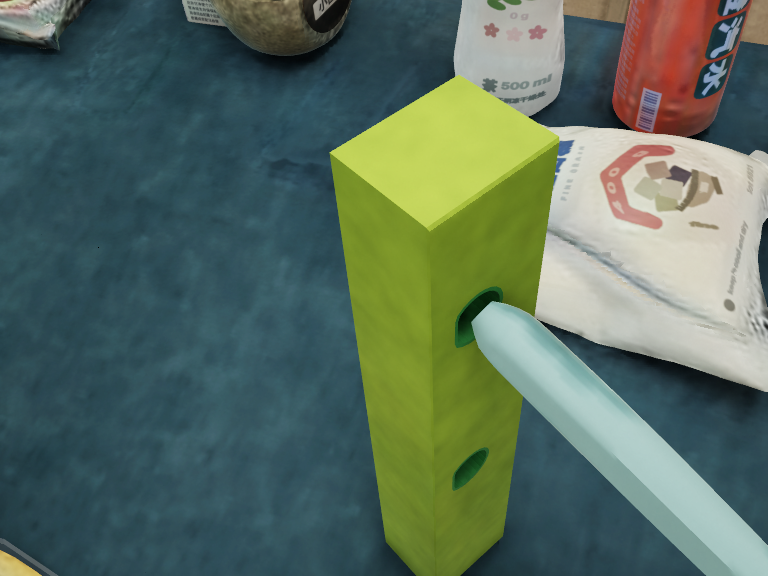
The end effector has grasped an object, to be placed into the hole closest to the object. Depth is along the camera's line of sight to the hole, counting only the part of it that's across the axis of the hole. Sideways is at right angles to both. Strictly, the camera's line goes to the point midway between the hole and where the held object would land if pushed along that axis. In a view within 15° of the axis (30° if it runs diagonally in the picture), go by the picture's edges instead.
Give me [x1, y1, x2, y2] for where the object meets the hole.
[380, 180, 660, 460]
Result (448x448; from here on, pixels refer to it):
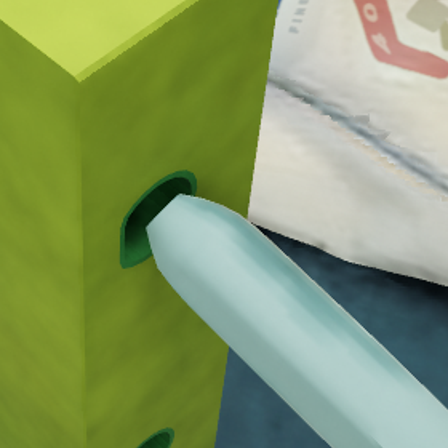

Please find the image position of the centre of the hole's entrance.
x=154, y=220

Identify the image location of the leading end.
x=162, y=210

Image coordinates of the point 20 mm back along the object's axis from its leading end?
x=268, y=313

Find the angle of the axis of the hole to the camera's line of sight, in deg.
66

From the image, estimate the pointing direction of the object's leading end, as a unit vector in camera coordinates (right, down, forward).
[-0.70, -0.70, 0.14]

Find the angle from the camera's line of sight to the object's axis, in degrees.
88

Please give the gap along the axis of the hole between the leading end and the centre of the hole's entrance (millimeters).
3.4

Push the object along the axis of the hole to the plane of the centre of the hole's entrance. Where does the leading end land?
x=145, y=196

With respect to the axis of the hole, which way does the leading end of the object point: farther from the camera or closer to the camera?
closer

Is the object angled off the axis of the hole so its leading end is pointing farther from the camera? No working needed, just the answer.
no

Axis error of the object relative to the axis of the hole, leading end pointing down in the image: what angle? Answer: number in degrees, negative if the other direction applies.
-5

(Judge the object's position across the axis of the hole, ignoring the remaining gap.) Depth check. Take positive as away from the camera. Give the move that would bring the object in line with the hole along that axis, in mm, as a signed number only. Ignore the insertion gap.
+7.3

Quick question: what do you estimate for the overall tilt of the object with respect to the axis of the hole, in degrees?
23
